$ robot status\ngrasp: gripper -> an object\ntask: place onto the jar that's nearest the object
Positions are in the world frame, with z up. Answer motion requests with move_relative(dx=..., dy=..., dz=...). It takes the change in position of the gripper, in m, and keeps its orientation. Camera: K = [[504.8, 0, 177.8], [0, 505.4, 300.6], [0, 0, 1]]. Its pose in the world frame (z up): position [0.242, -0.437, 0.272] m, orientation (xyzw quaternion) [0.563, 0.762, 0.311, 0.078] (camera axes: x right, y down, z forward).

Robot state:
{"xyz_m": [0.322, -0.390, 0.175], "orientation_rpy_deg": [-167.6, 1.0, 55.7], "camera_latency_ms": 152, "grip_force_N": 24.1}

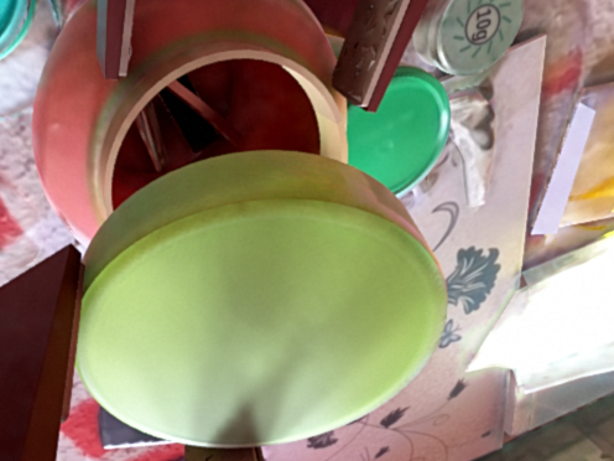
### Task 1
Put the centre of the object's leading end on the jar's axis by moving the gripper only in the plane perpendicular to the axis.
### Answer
move_relative(dx=-0.014, dy=0.005, dz=0.000)
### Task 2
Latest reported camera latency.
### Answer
152 ms
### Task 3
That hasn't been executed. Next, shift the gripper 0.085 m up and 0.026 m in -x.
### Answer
move_relative(dx=-0.026, dy=0.000, dz=0.085)
